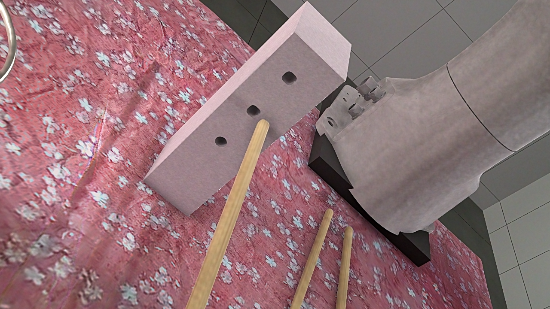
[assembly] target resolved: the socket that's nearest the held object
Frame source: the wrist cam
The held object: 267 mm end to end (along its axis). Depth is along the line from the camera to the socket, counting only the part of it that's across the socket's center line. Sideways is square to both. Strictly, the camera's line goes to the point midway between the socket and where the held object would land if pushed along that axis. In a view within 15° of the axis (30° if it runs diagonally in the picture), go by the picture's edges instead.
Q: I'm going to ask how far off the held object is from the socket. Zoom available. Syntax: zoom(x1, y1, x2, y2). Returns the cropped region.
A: zoom(230, 80, 330, 180)
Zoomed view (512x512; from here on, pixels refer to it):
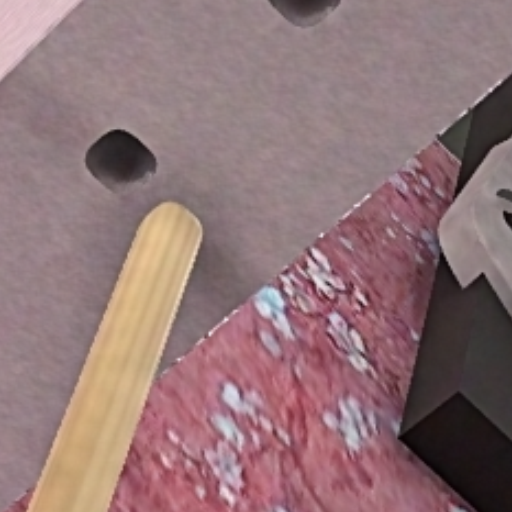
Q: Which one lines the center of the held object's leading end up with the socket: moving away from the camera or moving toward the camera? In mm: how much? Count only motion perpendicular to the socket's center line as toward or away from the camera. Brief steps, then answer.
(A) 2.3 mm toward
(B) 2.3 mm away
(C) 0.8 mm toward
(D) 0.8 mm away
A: Leading end at (174, 221), socket at (120, 162)
Gap along the axis ≈ 4.0 mm
Pushed straight in, it lands at (181, 205)
Its miss has a component of 16.9 px away from the camera
Scale that way ≈ 7.24 px/mm
Offset = 16.9 / 7.24 = 2.3 mm
=> A
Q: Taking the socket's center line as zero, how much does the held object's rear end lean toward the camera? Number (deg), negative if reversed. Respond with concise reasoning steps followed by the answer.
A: Leading end at (174, 221)
50 mm back along its center line: (90, 447)
If it were straight, that would be at (86, 451)
The difference has a component of 5.3 px toward the camera
At about 7.81 px/mm, that's 5.3 / 7.81 = 0.7 mm
Its rear end leans asin(0.7 / 50) = 1° that way, so its leading end points away from the camera
=> 1
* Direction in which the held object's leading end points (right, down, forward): [0.16, -0.52, 0.84]
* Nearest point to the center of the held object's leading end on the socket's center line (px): (114, 178)
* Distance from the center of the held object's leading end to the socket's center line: 8.9 mm
